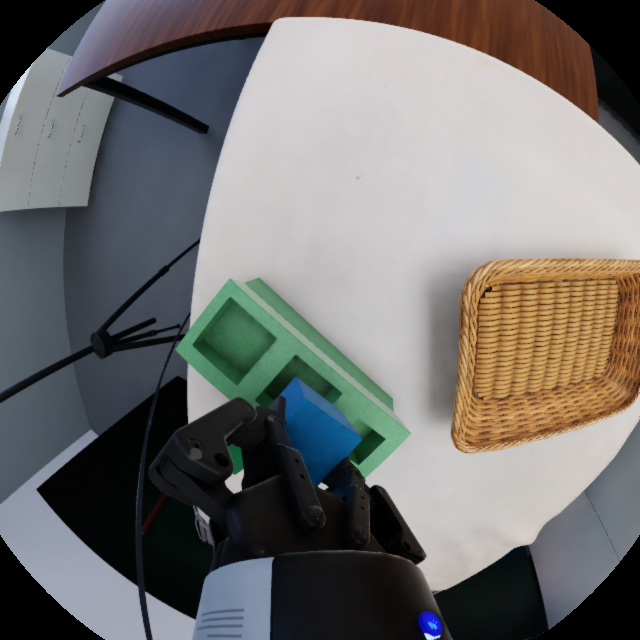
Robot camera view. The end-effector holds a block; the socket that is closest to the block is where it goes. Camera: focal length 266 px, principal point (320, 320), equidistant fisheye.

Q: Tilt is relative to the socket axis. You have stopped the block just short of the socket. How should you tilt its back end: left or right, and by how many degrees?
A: Left, 7°
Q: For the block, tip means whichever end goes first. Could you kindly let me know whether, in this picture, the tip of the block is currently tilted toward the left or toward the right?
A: The tip is tilted toward the left.
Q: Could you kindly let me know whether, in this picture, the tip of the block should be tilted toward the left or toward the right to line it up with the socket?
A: The tip should be tilted toward the right.
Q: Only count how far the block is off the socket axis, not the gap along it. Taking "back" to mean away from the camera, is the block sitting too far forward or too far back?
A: too far back
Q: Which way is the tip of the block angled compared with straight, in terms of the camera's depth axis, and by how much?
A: Away from the camera, 2°
